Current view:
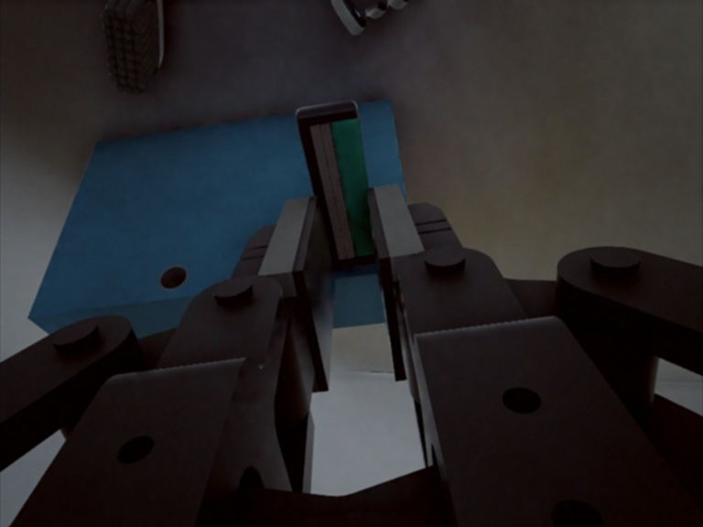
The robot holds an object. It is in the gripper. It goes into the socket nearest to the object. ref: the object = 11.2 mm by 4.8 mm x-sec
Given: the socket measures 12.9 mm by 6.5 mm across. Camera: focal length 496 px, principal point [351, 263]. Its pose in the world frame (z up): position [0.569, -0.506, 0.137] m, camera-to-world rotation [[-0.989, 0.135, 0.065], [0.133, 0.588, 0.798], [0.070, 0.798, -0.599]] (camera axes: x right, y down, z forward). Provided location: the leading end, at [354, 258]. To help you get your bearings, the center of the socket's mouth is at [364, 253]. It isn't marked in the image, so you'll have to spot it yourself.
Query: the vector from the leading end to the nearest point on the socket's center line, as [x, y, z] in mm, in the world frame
[-2.5, 0.0, -1.6]

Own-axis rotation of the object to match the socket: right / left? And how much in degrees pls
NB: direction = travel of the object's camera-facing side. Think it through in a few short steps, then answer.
Across its leading end, its midline runs from [330, 261] to [378, 254]
Matched to the socket, that would run from [330, 261] to [378, 255]
So it's rolled about 1° right
=> Left, 1 degree

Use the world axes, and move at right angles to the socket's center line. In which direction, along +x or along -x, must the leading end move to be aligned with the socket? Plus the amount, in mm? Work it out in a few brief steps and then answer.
Move right ≈ 2.6 mm, along [-1.00, 0.00, -0.08]
Move to the far side ≈ 1.4 mm, along [0.08, 0.00, -1.00]
x: 2.6 × -1.0 + 1.4 × 0.08 = -2.5 mm
=> -x, 2.5 mm

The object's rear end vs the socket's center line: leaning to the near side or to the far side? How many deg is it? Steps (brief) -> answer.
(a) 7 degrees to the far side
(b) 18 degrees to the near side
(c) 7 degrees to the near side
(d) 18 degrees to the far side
If it were straight, the object would be seen about 38° from end-on
It's seen about 45° from end-on
Its rear end leans 45 - 38 = 7° to the far side, so its leading end points to the near side
=> a

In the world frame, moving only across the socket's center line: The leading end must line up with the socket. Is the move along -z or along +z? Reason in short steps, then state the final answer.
Move right ≈ 2.6 mm, along [-1.00, 0.00, -0.08]
Move to the far side ≈ 1.4 mm, along [0.08, 0.00, -1.00]
z: 2.6 × -0.08 + 1.4 × -1.0 = -1.6 mm
=> -z

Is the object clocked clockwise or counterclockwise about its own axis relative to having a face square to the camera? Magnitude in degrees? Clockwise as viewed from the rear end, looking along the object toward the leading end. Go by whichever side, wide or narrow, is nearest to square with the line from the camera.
Clockwise, 4 degrees

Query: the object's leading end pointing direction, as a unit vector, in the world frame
[0.00, 0.99, 0.13]

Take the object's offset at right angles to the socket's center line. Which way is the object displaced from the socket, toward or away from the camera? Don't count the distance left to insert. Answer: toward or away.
toward
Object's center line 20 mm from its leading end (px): [341, 190]
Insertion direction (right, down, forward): [0.13, 0.59, 0.80]
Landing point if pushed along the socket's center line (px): [354, 260]
